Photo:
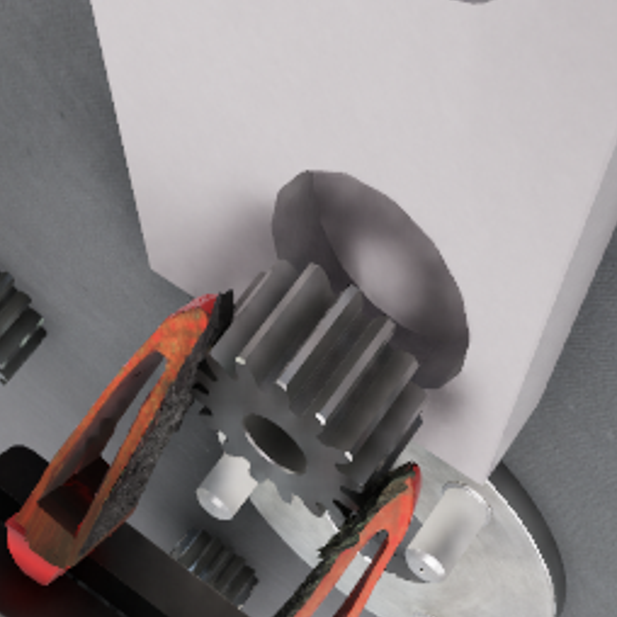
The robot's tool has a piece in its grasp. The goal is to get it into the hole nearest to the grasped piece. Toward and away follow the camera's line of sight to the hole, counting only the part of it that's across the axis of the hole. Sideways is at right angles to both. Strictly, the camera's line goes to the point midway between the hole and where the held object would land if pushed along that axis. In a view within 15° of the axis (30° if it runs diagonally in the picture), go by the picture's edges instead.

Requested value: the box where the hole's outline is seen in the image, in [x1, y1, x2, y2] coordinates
[272, 170, 468, 390]

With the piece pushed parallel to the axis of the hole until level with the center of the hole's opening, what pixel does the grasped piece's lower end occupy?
[362, 327]

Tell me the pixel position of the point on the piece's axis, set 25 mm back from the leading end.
[275, 444]

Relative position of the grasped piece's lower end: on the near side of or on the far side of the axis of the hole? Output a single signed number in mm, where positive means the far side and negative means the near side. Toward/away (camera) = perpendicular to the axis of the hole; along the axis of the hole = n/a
+10

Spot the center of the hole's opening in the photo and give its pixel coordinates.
[369, 292]

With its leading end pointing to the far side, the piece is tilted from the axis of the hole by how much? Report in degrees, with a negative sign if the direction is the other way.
-1

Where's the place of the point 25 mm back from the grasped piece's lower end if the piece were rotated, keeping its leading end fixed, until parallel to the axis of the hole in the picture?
[274, 443]

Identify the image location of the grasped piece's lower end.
[341, 355]
